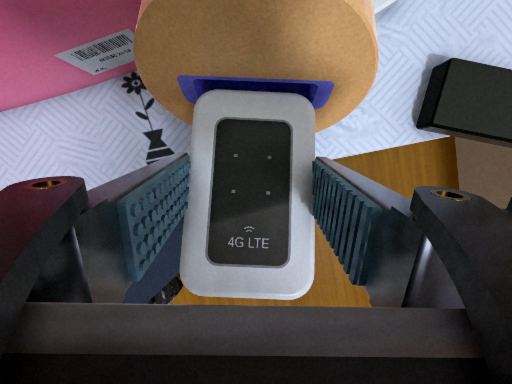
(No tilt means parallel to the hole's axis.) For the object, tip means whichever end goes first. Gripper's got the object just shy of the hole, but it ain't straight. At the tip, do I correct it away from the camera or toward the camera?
Away
